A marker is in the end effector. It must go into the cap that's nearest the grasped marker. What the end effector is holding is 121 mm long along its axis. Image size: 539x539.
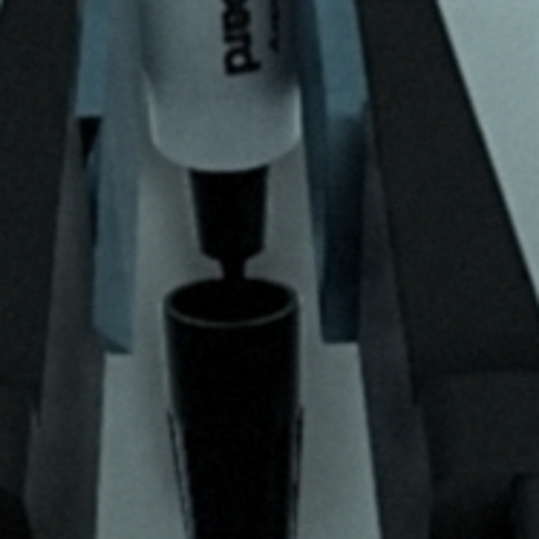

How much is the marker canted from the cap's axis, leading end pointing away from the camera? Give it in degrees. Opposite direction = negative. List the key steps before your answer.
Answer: If it were straight, the marker would be seen about 69° from end-on
It's seen about 53° from end-on
Its tail end leans 69 - 53 = 16° closer to the camera, so its leading end points farther from the camera
Answer: 16
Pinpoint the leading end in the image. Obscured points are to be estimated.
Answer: (234, 284)
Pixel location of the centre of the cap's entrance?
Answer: (230, 299)
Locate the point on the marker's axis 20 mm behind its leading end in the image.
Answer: (225, 131)
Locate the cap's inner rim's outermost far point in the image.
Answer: (229, 278)
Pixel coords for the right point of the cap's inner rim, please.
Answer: (290, 297)
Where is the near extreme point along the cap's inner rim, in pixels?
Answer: (231, 323)
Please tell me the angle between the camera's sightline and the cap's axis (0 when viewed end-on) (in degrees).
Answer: 69
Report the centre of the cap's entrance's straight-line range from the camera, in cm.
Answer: 16.1 cm
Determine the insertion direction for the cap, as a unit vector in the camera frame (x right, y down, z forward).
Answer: [0.05, 0.99, 0.16]
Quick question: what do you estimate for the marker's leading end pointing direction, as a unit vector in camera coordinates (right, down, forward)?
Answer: [0.06, 0.90, 0.43]
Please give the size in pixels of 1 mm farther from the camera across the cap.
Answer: 3.3
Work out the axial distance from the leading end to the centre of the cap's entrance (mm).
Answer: 1.9
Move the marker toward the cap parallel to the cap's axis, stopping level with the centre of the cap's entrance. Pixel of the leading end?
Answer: (234, 300)
